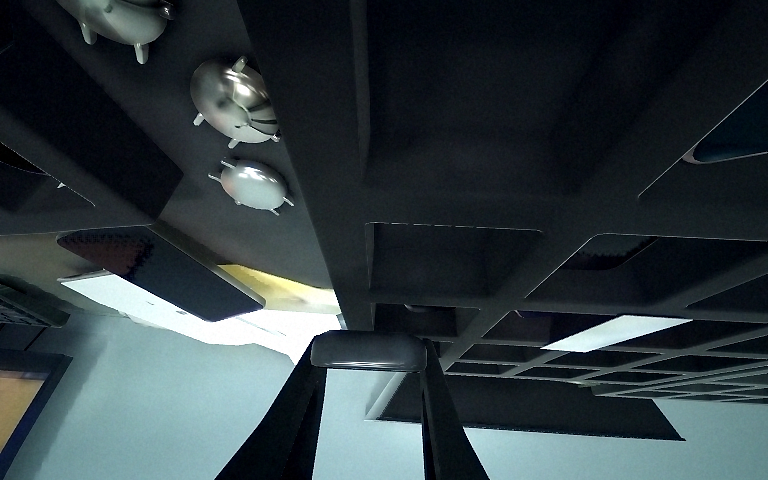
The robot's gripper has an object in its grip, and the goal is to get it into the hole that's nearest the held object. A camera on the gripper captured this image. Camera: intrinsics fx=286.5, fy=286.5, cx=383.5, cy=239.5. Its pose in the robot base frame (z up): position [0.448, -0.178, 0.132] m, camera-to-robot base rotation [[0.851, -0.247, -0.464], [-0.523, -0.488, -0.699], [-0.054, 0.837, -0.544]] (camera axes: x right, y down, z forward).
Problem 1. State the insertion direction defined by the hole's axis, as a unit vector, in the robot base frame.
[0.00, 0.00, -1.00]
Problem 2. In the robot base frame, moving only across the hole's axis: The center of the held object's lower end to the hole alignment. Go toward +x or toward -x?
+x
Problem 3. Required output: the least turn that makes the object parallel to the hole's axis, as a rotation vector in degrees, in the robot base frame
[-9, 5, 0]
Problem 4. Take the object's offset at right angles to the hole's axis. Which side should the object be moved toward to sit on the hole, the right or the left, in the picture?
right
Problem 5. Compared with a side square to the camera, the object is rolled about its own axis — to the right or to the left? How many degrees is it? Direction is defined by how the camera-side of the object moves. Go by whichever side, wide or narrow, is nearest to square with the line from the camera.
Left, 5 degrees
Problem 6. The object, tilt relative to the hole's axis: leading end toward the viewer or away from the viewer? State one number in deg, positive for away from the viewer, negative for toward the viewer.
-10
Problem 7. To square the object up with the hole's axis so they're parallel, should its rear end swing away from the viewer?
No
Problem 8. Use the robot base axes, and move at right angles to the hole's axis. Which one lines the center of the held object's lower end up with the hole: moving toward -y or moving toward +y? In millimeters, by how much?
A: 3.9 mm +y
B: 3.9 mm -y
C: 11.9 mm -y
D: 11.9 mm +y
C
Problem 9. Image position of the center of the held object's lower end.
(373, 335)
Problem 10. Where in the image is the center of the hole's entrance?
(439, 268)
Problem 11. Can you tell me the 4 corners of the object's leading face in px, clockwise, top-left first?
(315, 327), (422, 332), (414, 340), (339, 337)
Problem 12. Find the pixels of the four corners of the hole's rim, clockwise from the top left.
(362, 222), (547, 231), (489, 298), (369, 292)
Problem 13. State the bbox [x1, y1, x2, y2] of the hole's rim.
[362, 222, 547, 298]
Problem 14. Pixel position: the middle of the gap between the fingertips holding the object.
(373, 342)
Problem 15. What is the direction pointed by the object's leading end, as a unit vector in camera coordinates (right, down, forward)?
[0.04, -0.92, 0.39]
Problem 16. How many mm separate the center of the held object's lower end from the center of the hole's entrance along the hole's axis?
28.4 mm
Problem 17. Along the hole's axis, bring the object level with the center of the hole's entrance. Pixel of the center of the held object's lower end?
(378, 267)
